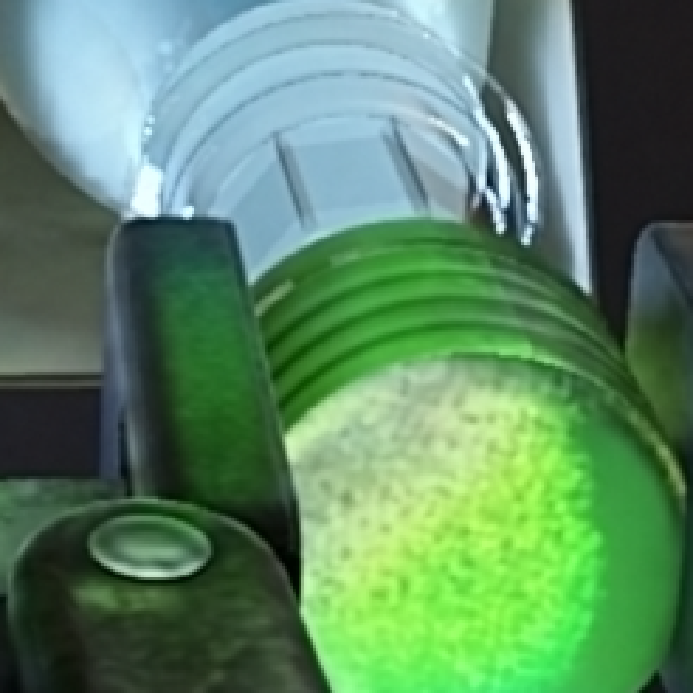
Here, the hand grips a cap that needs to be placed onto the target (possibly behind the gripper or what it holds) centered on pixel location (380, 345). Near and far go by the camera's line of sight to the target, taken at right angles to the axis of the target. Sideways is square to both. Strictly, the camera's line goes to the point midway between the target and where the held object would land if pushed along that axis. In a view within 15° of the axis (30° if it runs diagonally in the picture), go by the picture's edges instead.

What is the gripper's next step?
Move the cap 2.0 mm further from the camera. Then guide it straight on.
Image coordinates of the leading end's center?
(405, 418)
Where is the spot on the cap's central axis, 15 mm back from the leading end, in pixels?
(455, 548)
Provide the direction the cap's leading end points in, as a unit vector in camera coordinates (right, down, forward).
[-0.01, -0.27, 0.96]
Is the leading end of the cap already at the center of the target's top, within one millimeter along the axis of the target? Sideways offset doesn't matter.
no
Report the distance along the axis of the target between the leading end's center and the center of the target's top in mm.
13.3 mm
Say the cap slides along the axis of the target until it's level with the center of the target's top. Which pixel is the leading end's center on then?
(369, 318)
